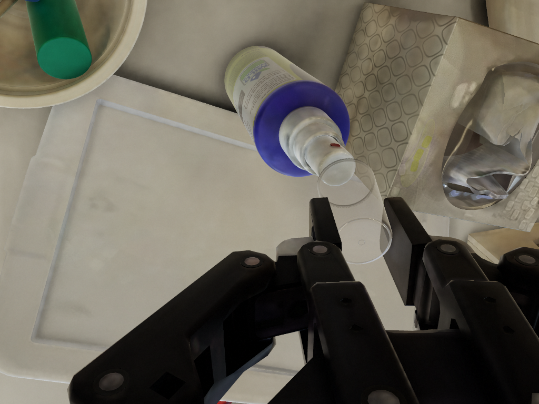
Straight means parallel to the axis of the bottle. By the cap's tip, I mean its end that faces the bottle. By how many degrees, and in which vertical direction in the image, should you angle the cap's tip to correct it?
9° down
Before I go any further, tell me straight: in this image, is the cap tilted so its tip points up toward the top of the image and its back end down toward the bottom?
Yes
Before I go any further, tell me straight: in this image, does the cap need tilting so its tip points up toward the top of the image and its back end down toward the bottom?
No
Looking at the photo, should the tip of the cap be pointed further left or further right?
It should be pointed further left.
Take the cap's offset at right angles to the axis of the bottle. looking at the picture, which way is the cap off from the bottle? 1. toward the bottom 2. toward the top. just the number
1
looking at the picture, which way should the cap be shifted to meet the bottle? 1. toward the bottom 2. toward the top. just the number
2
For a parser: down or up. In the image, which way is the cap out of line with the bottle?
down
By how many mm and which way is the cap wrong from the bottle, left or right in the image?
0.7 mm right
